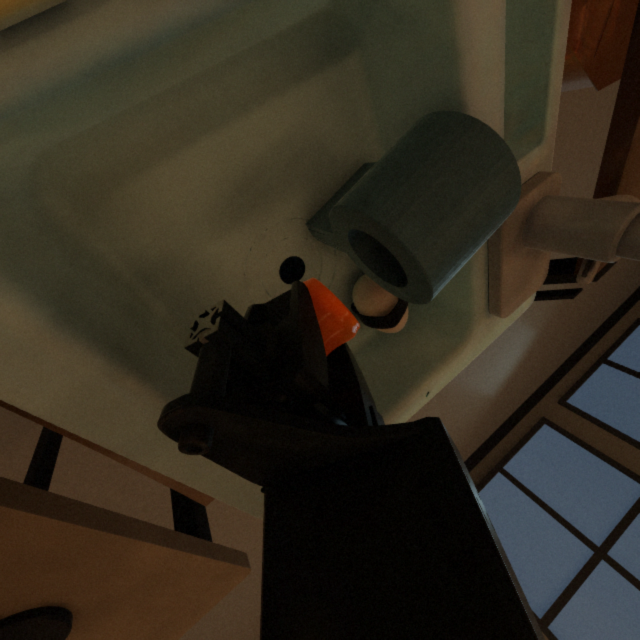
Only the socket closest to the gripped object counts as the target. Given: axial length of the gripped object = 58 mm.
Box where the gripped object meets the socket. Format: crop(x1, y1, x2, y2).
crop(280, 170, 470, 360)
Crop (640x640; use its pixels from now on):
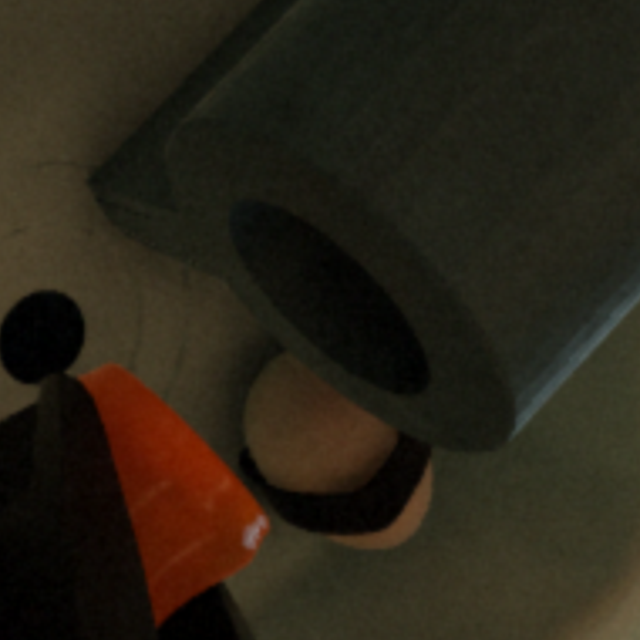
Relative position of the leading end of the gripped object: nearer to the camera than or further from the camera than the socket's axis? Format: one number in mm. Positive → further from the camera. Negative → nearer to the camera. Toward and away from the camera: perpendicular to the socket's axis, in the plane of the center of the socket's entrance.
-1.5
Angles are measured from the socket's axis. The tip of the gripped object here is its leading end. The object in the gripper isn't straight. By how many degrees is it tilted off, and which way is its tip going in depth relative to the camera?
2.6°, tip toward the camera
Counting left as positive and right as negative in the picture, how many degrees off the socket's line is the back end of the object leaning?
2.2°
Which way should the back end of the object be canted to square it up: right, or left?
It should be canted right.
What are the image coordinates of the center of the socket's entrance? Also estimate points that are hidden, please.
(325, 302)
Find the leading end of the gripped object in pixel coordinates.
(194, 440)
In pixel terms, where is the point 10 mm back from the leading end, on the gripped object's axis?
(139, 494)
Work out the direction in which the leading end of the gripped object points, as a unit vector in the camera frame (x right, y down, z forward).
[0.71, -0.70, 0.00]
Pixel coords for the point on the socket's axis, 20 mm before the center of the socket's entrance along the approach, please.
(221, 412)
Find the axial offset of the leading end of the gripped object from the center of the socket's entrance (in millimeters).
25.2 mm
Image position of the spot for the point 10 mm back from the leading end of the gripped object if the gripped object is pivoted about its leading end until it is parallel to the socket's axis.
(141, 496)
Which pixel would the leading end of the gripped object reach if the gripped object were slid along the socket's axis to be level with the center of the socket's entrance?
(327, 299)
